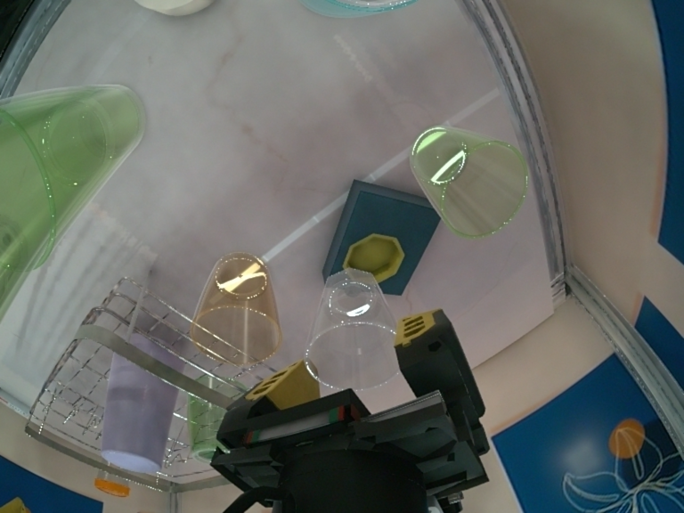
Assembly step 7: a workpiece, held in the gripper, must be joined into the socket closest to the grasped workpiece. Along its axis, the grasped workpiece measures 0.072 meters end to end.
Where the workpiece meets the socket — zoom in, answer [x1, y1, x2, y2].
[210, 180, 450, 420]
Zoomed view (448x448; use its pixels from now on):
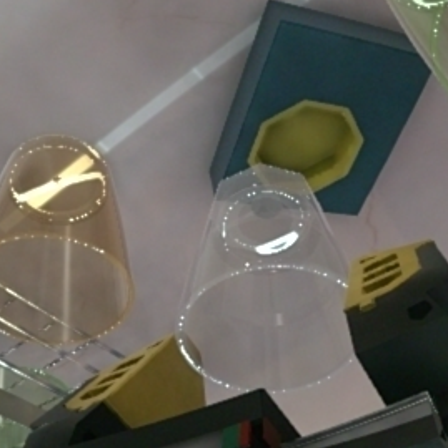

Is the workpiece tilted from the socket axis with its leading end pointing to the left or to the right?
Right

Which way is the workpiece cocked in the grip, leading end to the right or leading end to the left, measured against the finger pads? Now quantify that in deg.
1° right

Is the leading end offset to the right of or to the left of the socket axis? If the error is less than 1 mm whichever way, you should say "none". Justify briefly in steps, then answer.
Leading end at [264, 211], socket at [306, 150]
Gap along the axis ≈ 39.5 mm
Pushed straight in, it lands at [247, 155]
Its miss has a component of 57.6 px to the left
Scale that way ≈ 2.09 px/mm
Offset = 57.6 / 2.09 = 27.6 mm
Final answer: Left

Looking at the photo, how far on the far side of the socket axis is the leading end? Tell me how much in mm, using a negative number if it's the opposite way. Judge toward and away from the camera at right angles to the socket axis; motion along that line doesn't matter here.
-10.2

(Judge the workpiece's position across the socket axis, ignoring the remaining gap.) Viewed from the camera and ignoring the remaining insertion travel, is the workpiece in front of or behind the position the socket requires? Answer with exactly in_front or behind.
in_front

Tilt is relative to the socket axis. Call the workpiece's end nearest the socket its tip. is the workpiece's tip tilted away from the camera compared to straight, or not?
yes

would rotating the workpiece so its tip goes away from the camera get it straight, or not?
no

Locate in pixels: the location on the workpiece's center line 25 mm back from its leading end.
[267, 247]

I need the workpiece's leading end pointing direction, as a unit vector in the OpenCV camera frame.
[-0.02, -0.47, 0.88]

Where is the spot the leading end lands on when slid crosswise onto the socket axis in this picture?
[330, 204]

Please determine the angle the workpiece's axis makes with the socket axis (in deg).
13
